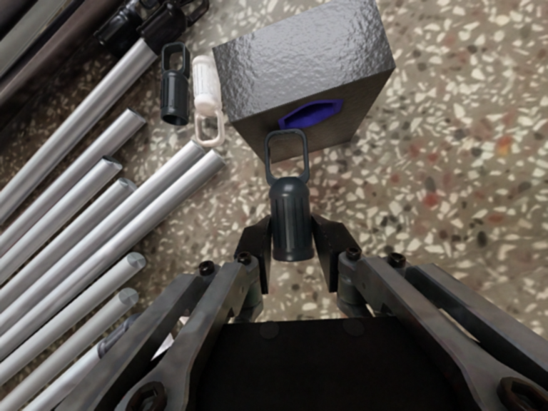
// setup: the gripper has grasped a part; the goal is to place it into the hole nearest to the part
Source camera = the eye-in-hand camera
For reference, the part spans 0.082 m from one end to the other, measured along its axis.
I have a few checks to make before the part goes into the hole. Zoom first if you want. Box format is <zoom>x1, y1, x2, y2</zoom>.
<zoom>170, 30, 440, 300</zoom>
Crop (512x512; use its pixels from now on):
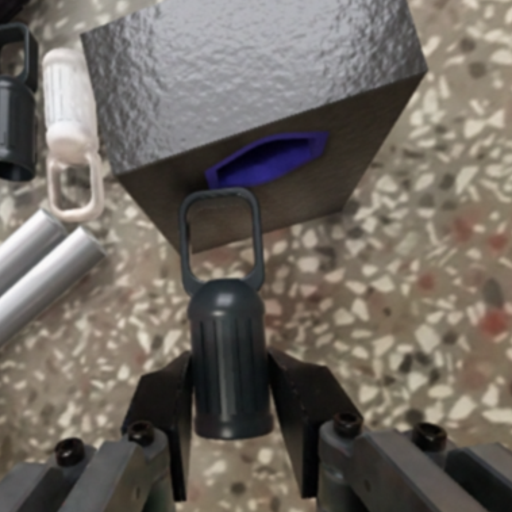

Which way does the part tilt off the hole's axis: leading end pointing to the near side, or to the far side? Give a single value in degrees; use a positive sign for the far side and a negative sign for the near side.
0

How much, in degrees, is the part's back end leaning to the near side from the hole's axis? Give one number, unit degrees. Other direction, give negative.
0

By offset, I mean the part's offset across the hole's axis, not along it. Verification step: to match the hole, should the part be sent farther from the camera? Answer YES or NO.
NO

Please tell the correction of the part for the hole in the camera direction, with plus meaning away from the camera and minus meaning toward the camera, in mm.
-5.2 mm

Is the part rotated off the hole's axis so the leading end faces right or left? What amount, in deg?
right, 10 degrees

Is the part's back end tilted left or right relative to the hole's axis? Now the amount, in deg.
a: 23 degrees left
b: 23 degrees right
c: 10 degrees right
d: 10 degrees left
d

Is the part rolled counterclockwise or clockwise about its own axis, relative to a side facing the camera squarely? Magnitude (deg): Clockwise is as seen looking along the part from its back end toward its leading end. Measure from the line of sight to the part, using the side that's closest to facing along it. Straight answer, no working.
counterclockwise, 2 degrees
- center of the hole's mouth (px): [264, 163]
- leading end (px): [217, 194]
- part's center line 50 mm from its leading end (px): [227, 336]
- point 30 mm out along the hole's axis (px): [288, 250]
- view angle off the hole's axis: 65 degrees
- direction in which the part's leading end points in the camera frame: [-0.07, -1.00, 0.04]
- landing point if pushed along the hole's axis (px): [215, 187]
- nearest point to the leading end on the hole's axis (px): [266, 170]
